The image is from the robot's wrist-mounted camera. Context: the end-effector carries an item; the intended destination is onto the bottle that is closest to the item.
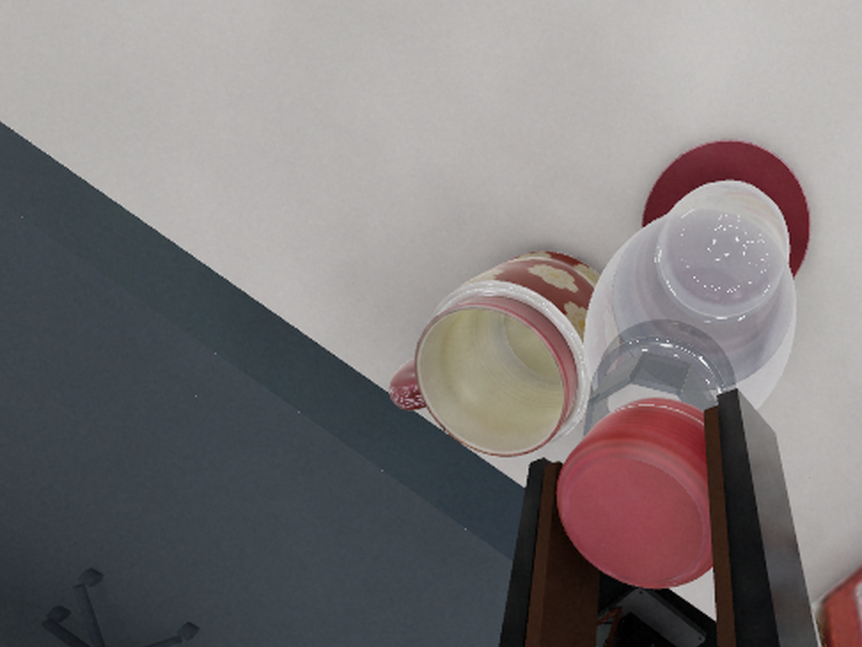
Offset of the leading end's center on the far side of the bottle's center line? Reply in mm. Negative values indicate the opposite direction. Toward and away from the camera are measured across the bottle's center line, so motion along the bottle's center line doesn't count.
2.1

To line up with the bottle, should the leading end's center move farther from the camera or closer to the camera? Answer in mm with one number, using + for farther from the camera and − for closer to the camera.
-2.1

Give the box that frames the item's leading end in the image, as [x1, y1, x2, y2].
[591, 396, 746, 540]

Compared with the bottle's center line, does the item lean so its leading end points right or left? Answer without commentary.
right

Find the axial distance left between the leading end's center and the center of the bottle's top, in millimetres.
5.6

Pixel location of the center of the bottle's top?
(643, 438)

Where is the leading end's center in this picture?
(665, 472)

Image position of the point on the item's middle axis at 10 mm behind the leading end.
(649, 497)

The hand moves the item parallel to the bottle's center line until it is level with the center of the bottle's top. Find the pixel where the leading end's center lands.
(669, 457)

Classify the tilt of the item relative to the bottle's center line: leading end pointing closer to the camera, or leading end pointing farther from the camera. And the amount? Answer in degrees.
0 deg

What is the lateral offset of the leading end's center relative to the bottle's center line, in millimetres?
6.7
